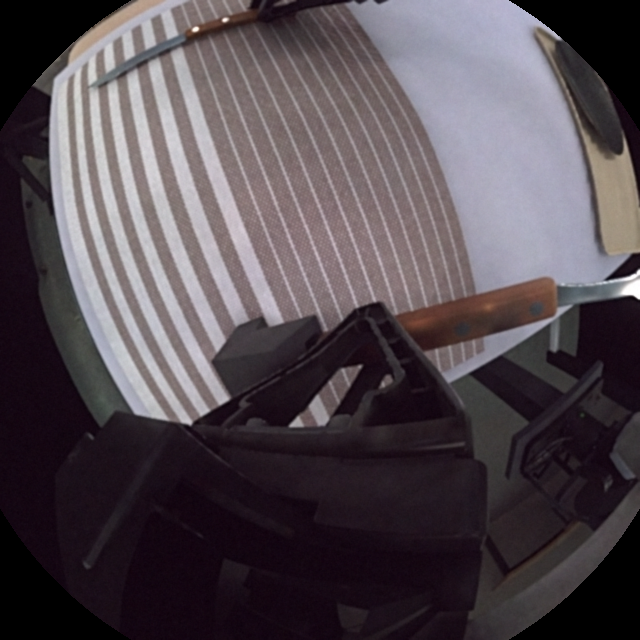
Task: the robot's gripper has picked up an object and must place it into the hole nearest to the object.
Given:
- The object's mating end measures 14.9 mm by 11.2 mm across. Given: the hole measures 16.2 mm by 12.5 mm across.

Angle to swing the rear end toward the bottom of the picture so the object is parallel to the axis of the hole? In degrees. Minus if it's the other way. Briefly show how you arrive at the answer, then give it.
Leading end at (324, 351)
50 mm back along its center line: (438, 327)
If it were straight, that would be at (439, 330)
The difference has a component of 2.4 px toward the top of the picture
At about 2.77 px/mm, that's 2.4 / 2.77 = 0.9 mm
Its rear end leans asin(0.9 / 50) = 1° that way, so its leading end points toward the bottom of the picture
Final answer: 1
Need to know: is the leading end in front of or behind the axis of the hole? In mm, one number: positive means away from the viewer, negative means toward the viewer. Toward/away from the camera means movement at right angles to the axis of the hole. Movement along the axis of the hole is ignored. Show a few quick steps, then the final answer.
Leading end at (324, 351), hole at (317, 352)
Gap along the axis ≈ 2.6 mm
Pushed straight in, it lands at (320, 352)
Its miss has a component of 2.2 px away from the viewer
Scale that way ≈ 1.28 px/mm
Offset = 2.2 / 1.28 = 1.7 mm
Final answer: 1.7
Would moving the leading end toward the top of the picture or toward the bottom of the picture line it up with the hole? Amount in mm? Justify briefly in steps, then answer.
Leading end at (324, 351), hole at (317, 352)
Gap along the axis ≈ 2.6 mm
Pushed straight in, it lands at (320, 352)
Its miss has a component of 0.2 px toward the top of the picture
Scale that way ≈ 2.24 px/mm
Offset = 0.2 / 2.24 = 0.1 mm
Final answer: 0.1 mm down
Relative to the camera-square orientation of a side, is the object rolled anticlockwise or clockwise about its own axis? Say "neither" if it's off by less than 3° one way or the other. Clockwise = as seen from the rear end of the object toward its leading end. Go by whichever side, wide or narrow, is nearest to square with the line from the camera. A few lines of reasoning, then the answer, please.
Across its leading end, its midline runs from (317, 339) to (331, 362)
Square to the camera, that would run from (322, 336) to (327, 366)
So it's rolled about 35° anticlockwise
Final answer: anticlockwise
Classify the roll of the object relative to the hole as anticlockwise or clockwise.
anticlockwise
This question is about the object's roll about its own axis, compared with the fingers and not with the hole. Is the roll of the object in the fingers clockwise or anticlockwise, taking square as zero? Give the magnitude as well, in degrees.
2° clockwise
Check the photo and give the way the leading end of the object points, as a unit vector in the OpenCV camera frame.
[-0.81, 0.22, 0.54]
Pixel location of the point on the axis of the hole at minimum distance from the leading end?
(322, 352)
